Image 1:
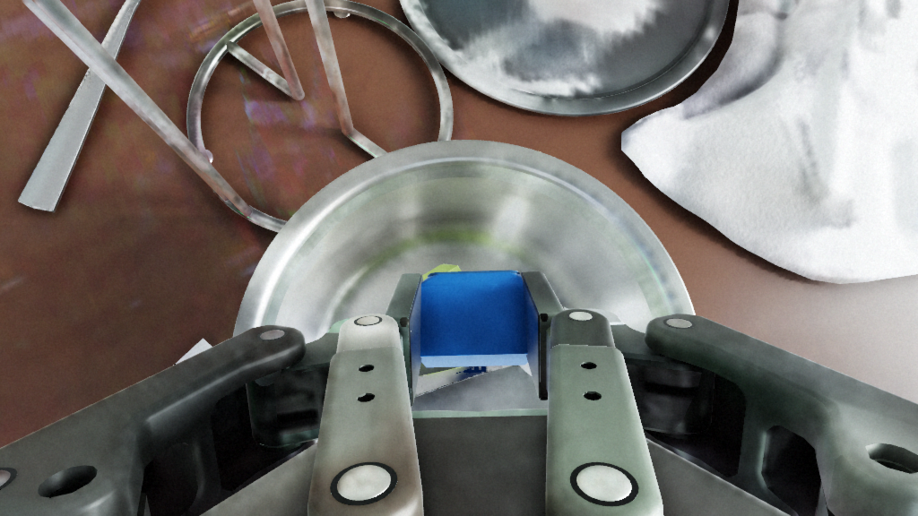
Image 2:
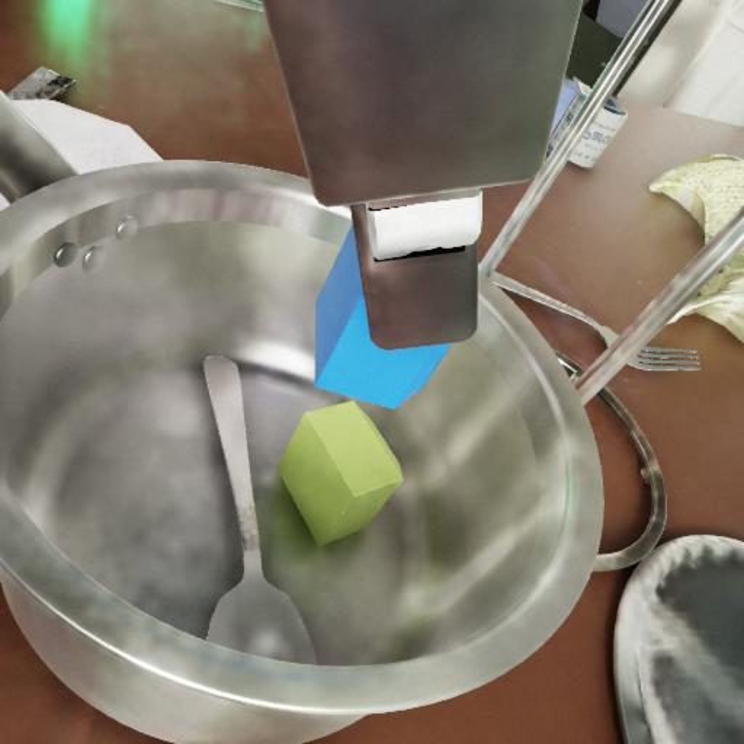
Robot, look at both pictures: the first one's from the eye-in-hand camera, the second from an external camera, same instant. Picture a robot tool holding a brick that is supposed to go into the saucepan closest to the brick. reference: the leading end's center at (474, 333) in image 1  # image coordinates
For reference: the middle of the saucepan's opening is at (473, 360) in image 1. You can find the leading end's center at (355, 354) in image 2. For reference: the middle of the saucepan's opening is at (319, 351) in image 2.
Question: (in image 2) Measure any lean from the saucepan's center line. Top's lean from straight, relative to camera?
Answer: 6° away from the camera.

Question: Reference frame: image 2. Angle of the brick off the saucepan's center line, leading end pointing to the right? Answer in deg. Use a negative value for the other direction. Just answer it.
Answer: -1

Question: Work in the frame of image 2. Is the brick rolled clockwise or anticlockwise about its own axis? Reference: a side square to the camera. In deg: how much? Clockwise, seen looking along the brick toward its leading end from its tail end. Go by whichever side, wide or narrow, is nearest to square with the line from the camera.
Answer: 20° anticlockwise
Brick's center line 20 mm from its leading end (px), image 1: (475, 322)
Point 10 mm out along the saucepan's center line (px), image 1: (477, 358)
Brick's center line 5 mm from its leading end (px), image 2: (364, 339)
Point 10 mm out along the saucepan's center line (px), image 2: (333, 321)
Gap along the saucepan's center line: 2 mm
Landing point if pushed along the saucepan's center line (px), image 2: (352, 361)
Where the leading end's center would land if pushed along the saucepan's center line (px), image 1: (474, 334)

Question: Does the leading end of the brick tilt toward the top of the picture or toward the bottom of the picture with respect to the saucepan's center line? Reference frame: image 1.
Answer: Down

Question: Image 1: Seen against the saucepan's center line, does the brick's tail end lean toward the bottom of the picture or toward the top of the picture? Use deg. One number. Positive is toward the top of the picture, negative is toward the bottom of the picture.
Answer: 2
